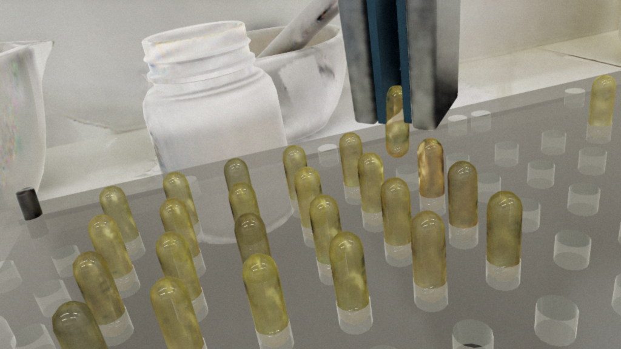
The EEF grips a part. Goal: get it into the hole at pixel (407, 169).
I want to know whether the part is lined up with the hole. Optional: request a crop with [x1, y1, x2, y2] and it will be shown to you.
[310, 20, 480, 190]
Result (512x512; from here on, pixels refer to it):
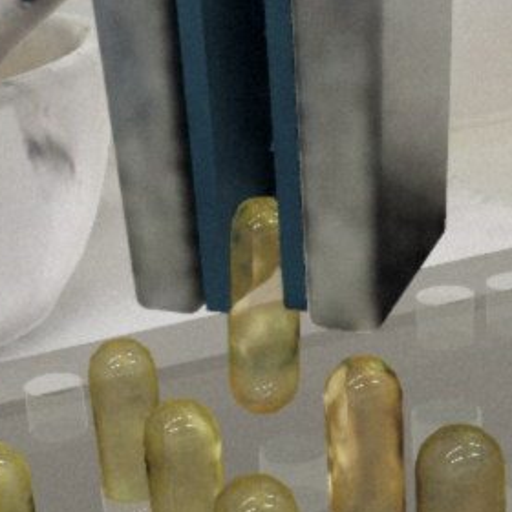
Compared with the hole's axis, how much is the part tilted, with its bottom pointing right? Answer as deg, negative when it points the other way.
-4
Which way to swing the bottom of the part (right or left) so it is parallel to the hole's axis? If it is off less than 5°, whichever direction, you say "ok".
ok
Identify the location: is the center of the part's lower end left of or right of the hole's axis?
left
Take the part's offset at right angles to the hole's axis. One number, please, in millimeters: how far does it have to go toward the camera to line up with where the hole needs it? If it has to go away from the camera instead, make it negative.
-4.9 mm
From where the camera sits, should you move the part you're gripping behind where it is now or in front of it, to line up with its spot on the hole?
Behind
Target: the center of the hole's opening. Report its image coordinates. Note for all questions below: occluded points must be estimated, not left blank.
(293, 449)
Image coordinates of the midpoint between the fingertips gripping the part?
(291, 263)
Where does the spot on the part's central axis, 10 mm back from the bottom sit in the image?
(263, 305)
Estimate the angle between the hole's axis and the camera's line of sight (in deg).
64
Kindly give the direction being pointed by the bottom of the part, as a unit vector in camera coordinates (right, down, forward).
[0.09, 0.90, 0.44]
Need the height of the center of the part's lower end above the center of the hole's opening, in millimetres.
6.2
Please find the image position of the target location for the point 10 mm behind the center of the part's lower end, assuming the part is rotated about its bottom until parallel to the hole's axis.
(255, 305)
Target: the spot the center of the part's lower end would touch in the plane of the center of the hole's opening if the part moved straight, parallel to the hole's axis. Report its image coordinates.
(268, 474)
